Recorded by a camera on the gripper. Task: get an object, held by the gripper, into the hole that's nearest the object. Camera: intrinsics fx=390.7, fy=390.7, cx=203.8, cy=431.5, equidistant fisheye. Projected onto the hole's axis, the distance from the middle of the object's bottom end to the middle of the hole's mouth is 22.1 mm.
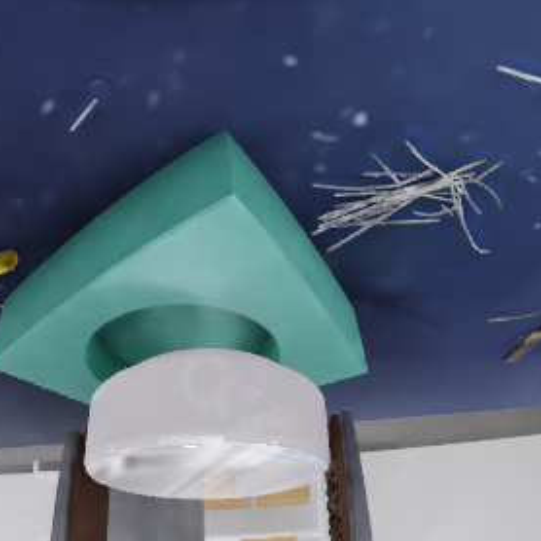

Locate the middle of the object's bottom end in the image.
(207, 395)
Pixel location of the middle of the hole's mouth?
(182, 364)
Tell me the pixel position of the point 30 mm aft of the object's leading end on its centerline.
(208, 480)
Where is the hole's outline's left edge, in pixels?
(87, 366)
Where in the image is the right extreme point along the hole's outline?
(278, 364)
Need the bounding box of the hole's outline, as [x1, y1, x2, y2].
[84, 303, 280, 403]
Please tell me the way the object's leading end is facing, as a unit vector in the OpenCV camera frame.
[0.00, -0.94, 0.34]
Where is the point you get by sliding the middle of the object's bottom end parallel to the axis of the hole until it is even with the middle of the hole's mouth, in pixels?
(206, 341)
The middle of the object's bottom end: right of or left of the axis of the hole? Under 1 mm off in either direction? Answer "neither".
Right
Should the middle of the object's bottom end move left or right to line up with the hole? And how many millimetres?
Left, 9.5 mm
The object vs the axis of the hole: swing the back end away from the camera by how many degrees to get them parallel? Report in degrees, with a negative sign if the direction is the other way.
0.6
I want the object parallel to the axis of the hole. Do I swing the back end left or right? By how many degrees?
Right, 1.1°
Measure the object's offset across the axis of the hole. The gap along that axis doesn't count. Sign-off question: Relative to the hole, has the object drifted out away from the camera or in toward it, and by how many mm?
In toward the camera, 17.1 mm
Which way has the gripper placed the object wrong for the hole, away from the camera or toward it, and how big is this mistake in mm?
Toward the camera, 17.1 mm.
